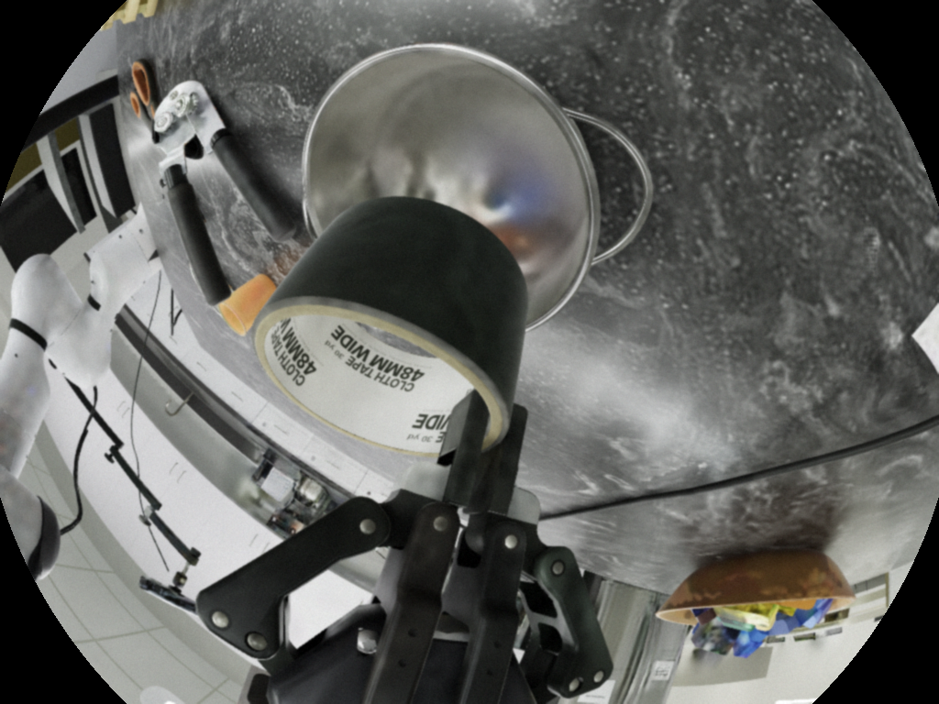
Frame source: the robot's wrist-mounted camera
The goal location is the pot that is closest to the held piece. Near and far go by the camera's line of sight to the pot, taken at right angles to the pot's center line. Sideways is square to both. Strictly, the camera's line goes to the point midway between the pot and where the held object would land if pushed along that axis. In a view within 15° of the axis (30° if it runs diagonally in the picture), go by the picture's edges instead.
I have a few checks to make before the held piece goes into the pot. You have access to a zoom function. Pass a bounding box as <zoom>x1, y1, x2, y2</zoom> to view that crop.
<zoom>170, 0, 750, 580</zoom>
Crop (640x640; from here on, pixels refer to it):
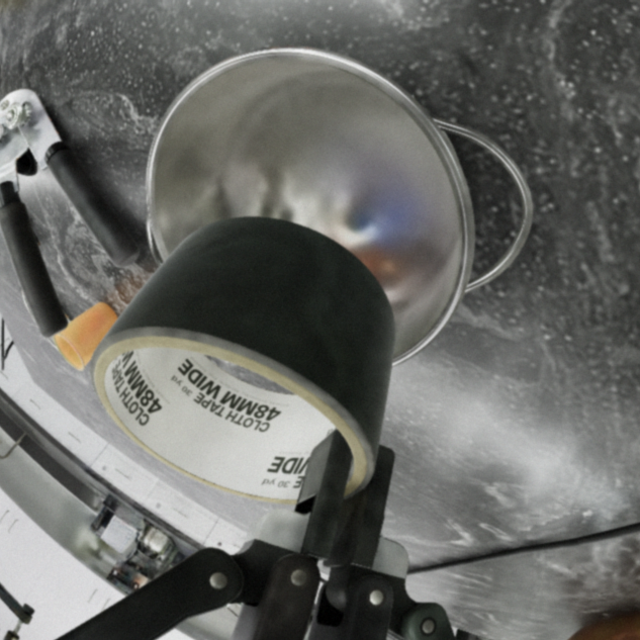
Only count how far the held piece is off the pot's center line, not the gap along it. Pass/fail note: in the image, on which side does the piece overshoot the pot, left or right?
Right
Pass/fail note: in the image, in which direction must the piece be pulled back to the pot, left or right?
Left
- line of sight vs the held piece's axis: 47°
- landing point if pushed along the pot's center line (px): (284, 312)
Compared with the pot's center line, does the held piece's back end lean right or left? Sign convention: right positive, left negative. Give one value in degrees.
11
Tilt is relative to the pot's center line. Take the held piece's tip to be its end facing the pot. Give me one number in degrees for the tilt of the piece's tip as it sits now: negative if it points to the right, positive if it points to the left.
+11°
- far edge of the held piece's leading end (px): (219, 375)
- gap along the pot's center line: 10 mm
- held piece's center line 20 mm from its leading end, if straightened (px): (241, 362)
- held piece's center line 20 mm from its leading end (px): (252, 368)
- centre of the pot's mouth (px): (277, 237)
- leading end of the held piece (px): (271, 327)
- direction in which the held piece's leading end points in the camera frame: [0.20, -0.77, 0.61]
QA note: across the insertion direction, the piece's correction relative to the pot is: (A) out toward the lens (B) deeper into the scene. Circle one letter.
A
